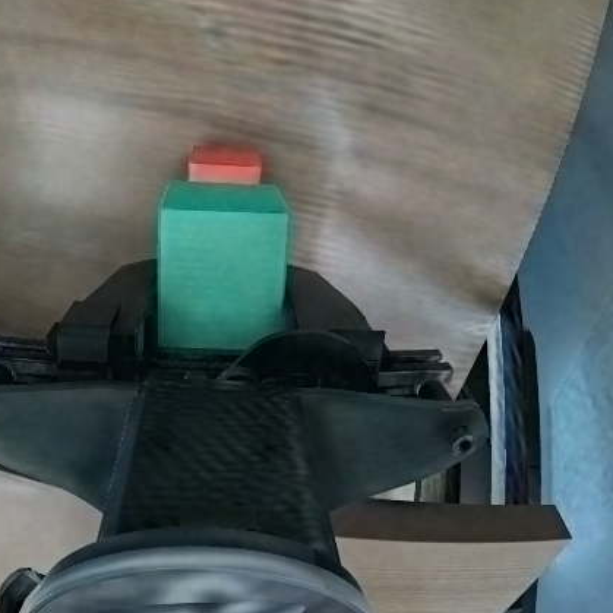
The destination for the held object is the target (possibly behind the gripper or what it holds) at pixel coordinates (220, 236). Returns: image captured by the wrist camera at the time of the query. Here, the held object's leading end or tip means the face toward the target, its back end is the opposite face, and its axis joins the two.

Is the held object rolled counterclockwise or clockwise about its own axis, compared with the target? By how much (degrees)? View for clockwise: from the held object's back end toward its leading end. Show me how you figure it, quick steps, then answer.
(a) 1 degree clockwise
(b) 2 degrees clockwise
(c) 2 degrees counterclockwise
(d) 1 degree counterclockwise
Across its leading end, its midline runs from (167, 284) to (270, 288)
Matched to the target, that would run from (167, 283) to (270, 289)
So it's rolled about 2° counterclockwise
Answer: c
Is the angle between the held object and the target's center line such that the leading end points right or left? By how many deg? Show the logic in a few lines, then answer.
Leading end at (218, 286)
20 mm back along its center line: (218, 317)
If it were straight, that would be at (216, 322)
The difference has a component of 1.3 px right
At about 4.0 px/mm, that's 1.3 / 4.0 = 0.3 mm
Its back end leans asin(0.3 / 20) = 1° that way, so its leading end points left
Answer: Left, 1 degree
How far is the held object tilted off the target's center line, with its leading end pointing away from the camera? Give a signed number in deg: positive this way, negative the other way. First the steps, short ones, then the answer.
If it were straight, the held object would be seen about 27° from end-on
It's seen about 23° from end-on
Its back end leans 27 - 23 = 4° towards the camera, so its leading end points away from the camera
Answer: 4
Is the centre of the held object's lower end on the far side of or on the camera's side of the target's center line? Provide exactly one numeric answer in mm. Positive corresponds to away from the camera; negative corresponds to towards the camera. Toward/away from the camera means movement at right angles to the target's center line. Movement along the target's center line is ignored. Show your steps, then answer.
Leading end at (218, 286), target at (220, 236)
Gap along the axis ≈ 70.6 mm
Pushed straight on, it lands at (223, 205)
Its miss has a component of 30.8 px towards the camera
Scale that way ≈ 2.32 px/mm
Offset = 30.8 / 2.32 = 13.3 mm
Answer: -13.3
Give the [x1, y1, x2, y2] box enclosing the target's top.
[181, 160, 263, 304]
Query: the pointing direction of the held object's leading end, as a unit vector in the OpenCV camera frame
[0.01, -0.29, 0.96]
